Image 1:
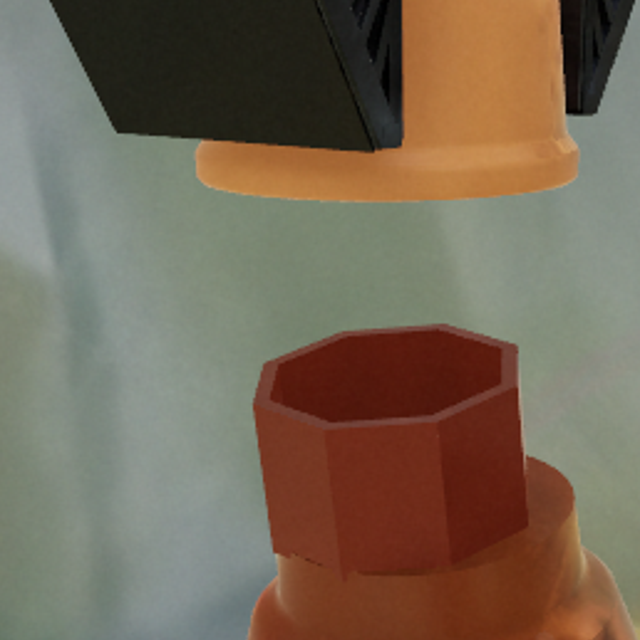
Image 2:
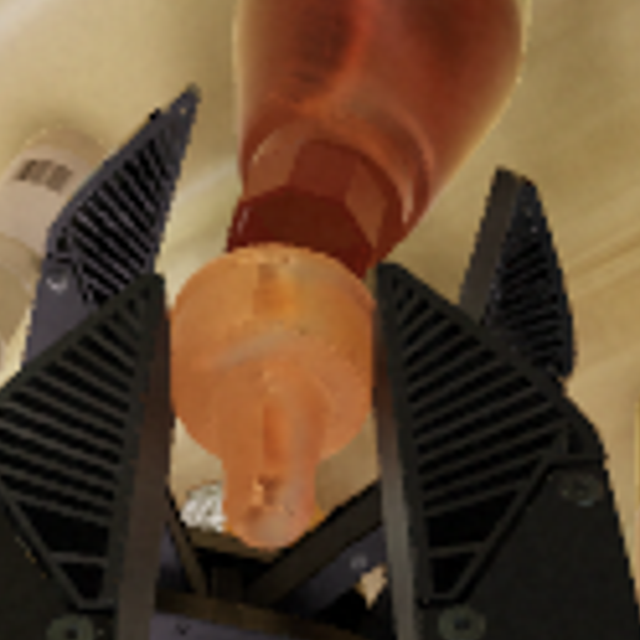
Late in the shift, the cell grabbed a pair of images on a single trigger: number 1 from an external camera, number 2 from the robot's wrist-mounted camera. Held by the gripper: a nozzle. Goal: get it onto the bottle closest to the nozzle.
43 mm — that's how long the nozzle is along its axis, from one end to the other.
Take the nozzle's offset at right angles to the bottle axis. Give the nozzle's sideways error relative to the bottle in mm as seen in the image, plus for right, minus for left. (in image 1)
+1.8 mm

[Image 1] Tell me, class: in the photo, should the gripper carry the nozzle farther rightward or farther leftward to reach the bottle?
It should carry it farther leftward.

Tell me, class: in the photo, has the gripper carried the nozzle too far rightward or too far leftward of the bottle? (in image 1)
It has carried it too far rightward.

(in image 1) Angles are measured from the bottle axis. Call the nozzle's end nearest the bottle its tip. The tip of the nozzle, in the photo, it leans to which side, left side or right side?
left

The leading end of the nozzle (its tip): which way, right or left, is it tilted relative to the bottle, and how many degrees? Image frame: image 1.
Left, 5°

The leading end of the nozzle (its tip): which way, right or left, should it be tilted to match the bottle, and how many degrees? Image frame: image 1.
Right, 5°

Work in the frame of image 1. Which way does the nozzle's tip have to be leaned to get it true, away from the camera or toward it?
Away

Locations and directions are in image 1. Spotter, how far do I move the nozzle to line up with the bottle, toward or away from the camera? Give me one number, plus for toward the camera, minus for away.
-1.5 mm

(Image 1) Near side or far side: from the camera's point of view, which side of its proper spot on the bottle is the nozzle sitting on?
Near side

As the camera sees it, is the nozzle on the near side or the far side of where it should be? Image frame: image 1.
the near side
